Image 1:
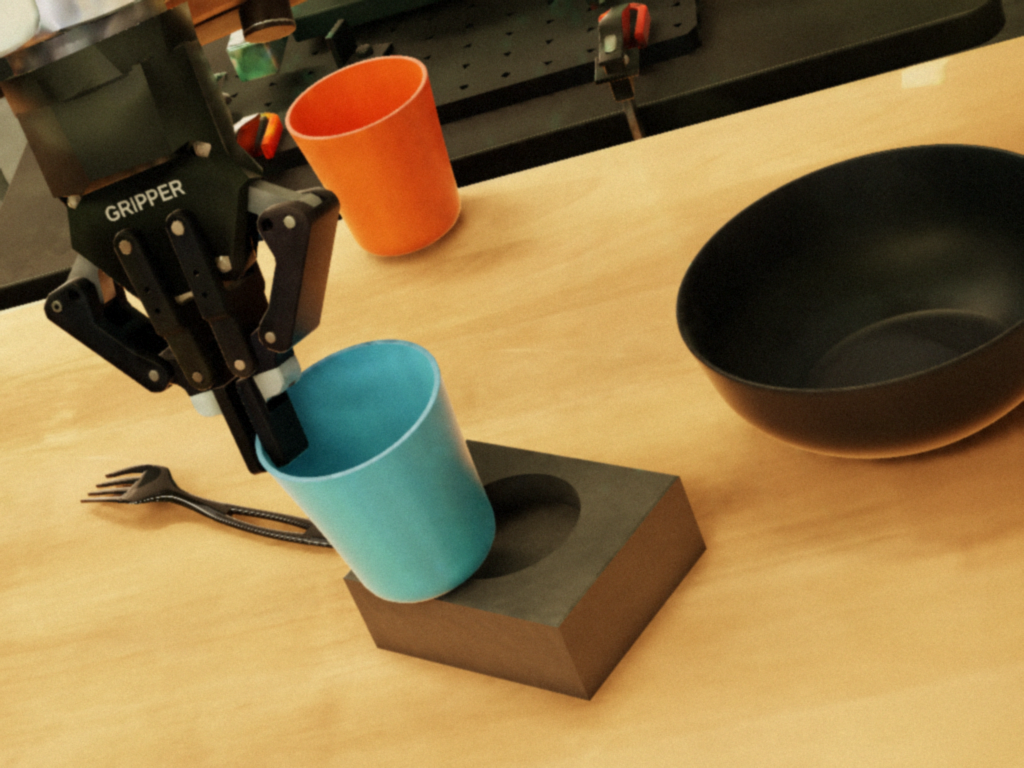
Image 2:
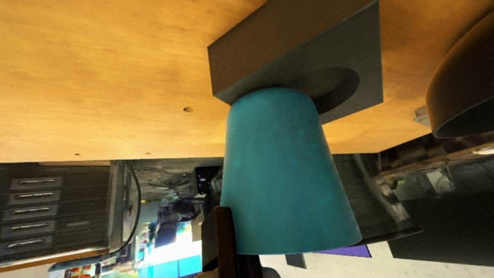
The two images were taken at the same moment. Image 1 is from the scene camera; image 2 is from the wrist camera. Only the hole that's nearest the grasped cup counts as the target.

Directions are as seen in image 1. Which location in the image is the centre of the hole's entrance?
(505, 525)
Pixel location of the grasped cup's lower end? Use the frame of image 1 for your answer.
(432, 554)
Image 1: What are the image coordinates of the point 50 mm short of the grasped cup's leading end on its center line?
(382, 468)
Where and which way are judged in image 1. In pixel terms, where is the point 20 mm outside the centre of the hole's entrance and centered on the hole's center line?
(489, 488)
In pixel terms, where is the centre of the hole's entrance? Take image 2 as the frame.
(311, 98)
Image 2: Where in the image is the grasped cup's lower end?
(269, 107)
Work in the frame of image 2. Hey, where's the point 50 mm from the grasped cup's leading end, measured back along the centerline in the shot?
(278, 179)
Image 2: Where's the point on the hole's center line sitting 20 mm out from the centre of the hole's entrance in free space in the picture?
(319, 123)
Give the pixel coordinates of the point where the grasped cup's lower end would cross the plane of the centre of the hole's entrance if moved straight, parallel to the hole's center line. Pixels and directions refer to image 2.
(268, 104)
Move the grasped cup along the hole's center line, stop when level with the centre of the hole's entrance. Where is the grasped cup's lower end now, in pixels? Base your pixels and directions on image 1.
(435, 559)
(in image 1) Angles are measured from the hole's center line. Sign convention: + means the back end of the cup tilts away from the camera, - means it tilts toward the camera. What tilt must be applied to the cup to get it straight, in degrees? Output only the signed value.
+3
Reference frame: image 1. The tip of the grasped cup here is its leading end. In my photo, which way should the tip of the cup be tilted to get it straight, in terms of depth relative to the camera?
Toward the camera
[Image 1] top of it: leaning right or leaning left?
left
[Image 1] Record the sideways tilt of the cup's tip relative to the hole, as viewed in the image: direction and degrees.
Right, 4°
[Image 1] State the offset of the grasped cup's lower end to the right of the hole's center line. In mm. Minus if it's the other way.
-32
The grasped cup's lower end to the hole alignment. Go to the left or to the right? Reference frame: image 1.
Right
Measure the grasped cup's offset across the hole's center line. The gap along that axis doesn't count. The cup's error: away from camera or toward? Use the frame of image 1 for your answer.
Toward the camera.
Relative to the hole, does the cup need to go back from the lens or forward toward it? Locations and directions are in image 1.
Back from the lens, 2 mm.
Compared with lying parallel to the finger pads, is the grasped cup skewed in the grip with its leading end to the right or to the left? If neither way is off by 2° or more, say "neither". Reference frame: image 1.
Left
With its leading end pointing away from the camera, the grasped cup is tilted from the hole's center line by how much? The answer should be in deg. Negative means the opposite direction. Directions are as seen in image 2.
-1
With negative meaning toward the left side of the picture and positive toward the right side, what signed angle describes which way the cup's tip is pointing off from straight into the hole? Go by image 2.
+5°
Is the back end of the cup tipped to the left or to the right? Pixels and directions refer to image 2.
left
